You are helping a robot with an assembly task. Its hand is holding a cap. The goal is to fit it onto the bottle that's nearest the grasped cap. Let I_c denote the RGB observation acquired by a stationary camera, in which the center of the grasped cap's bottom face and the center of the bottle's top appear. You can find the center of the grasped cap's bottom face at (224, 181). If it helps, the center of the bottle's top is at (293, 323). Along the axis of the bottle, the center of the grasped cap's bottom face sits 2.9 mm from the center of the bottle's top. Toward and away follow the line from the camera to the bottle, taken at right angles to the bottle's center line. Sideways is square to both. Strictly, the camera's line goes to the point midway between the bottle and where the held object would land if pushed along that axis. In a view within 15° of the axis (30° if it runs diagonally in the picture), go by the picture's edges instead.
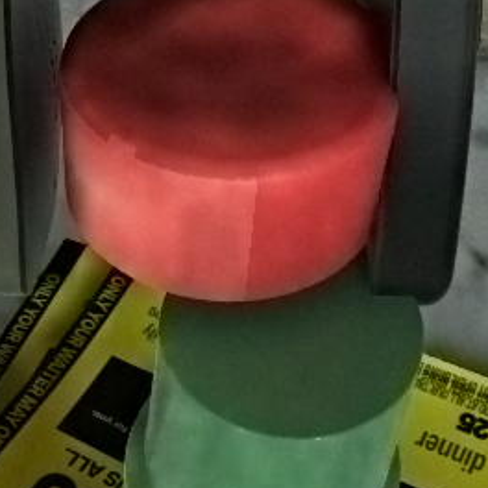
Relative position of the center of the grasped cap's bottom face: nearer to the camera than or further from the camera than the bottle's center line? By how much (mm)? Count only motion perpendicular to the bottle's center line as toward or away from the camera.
12 mm further
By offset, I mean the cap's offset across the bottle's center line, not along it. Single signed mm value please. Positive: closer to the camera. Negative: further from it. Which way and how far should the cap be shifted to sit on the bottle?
12
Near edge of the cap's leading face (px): (206, 305)
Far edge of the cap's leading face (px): (237, 77)
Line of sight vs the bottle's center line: 40.0 deg
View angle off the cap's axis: 45.9 deg
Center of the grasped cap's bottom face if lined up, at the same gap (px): (298, 298)
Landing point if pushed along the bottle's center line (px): (222, 206)
